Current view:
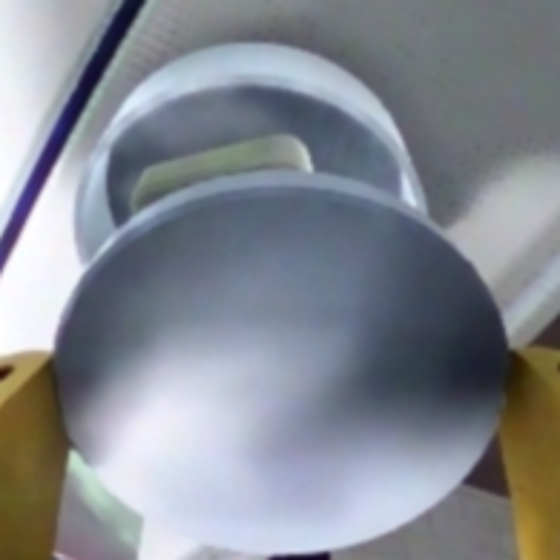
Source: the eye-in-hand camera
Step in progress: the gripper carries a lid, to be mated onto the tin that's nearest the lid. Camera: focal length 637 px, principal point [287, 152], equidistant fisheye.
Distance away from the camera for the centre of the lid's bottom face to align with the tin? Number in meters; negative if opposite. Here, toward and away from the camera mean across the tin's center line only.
-0.0086
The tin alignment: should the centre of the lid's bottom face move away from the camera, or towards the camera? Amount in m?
0.0086 m towards
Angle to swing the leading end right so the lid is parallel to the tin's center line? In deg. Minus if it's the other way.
0
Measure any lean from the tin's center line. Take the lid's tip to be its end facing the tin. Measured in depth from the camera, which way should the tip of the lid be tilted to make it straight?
Toward the camera
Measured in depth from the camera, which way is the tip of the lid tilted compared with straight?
Away from the camera
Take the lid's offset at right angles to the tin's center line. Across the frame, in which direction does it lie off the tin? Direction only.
right
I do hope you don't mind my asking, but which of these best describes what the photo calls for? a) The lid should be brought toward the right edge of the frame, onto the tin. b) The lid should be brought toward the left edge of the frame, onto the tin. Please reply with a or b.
b
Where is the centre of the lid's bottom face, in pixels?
[281, 381]
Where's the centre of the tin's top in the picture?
[248, 247]
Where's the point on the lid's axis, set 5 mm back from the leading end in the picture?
[281, 400]
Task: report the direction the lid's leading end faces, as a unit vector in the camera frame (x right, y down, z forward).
[-0.01, -0.26, 0.97]
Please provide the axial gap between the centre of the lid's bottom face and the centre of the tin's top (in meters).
0.0249
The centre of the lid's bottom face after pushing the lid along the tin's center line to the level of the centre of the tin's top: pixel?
[280, 286]
